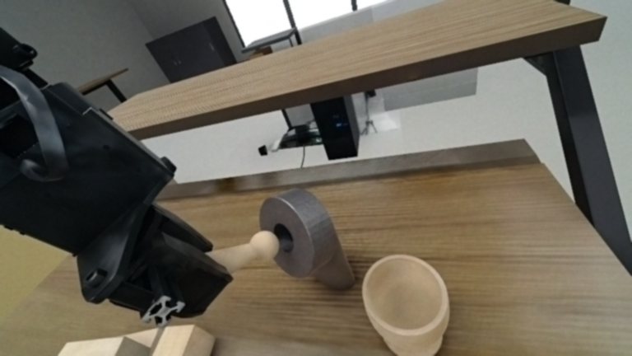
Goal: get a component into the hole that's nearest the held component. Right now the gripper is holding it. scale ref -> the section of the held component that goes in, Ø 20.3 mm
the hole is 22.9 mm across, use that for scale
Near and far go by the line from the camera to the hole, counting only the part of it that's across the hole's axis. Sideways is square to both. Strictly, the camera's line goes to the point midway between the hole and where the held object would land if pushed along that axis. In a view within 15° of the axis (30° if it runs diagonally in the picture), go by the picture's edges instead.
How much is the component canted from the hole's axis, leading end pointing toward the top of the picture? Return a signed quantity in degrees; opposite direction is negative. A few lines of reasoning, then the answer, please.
Leading end at (277, 240)
30 mm back along its center line: (236, 257)
If it were straight, that would be at (239, 260)
The difference has a component of 3.4 px toward the top of the picture
At about 1.58 px/mm, that's 3.4 / 1.58 = 2.2 mm
Its tail end leans asin(2.2 / 30) = 4° that way, so its leading end points toward the bottom of the picture
Answer: -4
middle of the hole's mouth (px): (283, 238)
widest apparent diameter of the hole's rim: 32 px
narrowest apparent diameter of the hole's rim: 16 px
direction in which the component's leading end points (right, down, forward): [0.77, -0.21, 0.60]
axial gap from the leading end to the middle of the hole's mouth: 5.6 mm
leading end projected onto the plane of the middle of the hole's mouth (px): (283, 237)
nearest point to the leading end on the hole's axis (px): (277, 241)
